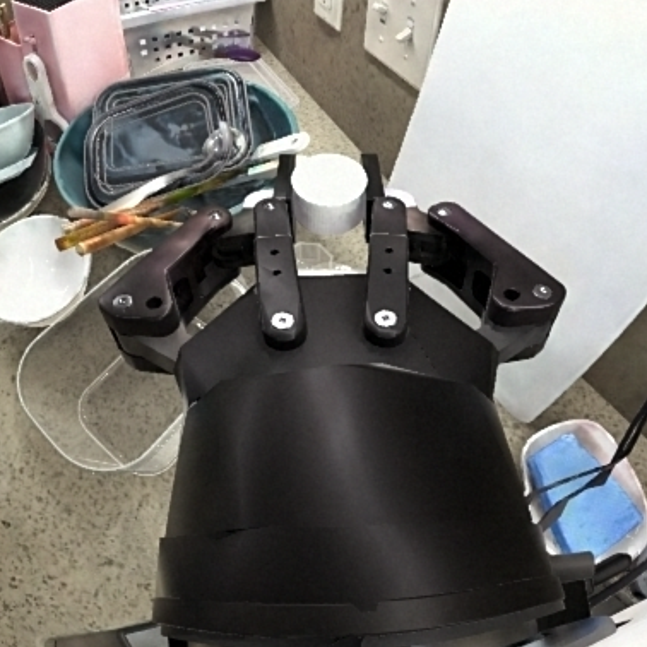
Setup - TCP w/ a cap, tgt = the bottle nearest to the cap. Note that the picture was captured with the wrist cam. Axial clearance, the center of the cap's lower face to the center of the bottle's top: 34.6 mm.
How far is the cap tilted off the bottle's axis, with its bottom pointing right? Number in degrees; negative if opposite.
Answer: 2
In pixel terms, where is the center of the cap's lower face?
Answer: (329, 207)
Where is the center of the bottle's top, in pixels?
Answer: (307, 261)
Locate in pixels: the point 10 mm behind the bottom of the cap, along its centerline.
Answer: (329, 190)
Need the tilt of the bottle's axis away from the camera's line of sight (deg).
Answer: 37
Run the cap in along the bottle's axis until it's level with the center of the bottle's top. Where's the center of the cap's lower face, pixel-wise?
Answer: (327, 258)
